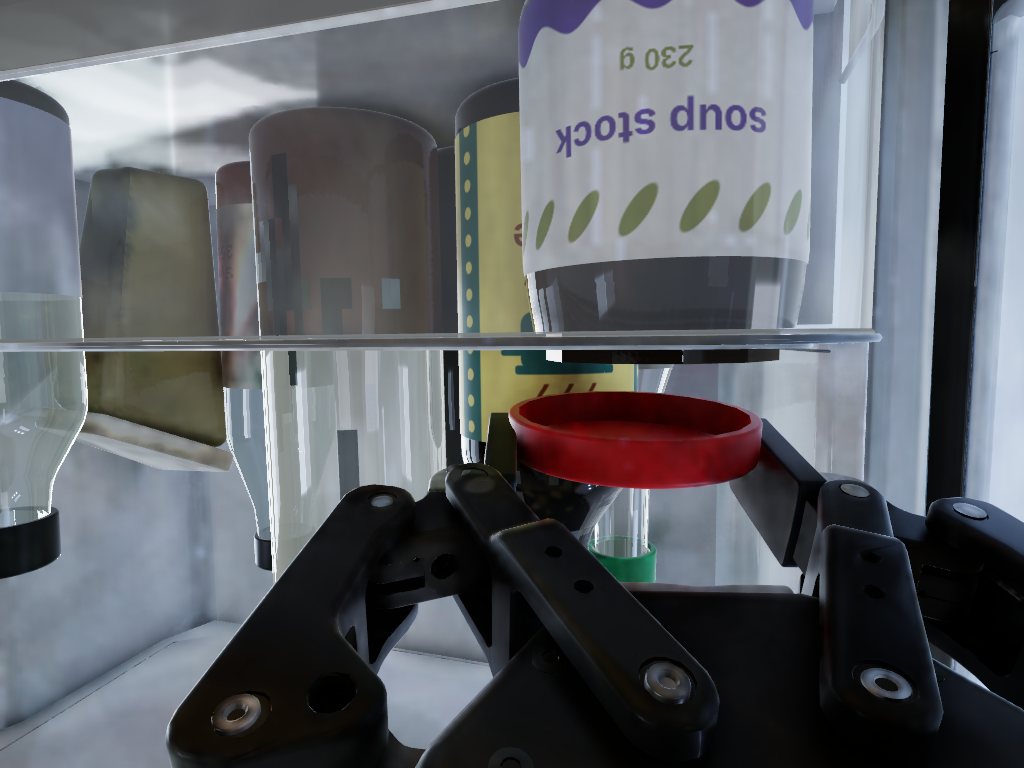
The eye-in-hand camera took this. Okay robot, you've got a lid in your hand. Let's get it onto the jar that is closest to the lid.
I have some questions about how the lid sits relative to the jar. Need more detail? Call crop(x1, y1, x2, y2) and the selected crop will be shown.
crop(450, 260, 890, 700)
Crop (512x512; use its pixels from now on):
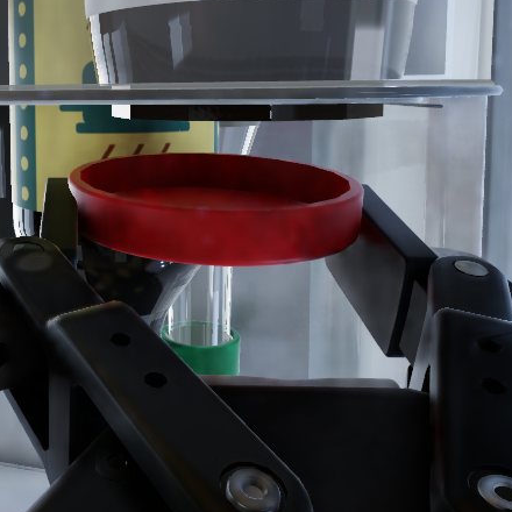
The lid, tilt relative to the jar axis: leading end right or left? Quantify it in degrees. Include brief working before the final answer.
Leading end at (210, 175)
10 mm back along its center line: (208, 218)
If it were straight, that would be at (209, 219)
The difference has a component of 0.9 px left
At about 4.5 px/mm, that's 0.9 / 4.5 = 0.2 mm
Its tail end leans asin(0.2 / 10) = 1° that way, so its leading end points right
=> Right, 1°
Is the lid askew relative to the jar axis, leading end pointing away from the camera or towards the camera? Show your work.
Leading end at (210, 175)
10 mm back along its center line: (208, 218)
If it were straight, that would be at (209, 219)
The difference has a component of 0.6 px away from the camera
At about 0.82 px/mm, that's 0.6 / 0.82 = 0.7 mm
Its tail end leans asin(0.7 / 10) = 4° that way, so its leading end points towards the camera
=> Towards
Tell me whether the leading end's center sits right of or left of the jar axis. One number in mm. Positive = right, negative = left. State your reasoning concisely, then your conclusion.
Leading end at (210, 175), jar at (242, 116)
Gap along the axis ≈ 13.5 mm
Pushed straight on, it lands at (211, 115)
Its miss has a component of 31.6 px left
Scale that way ≈ 4.61 px/mm
Offset = 31.6 / 4.61 = 6.9 mm
=> -6.9
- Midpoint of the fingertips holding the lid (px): (198, 209)
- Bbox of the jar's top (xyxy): [113, 111, 381, 122]
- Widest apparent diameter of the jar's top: 268 px
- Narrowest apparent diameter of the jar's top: 11 px
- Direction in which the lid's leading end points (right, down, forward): [0.00, -0.99, -0.16]
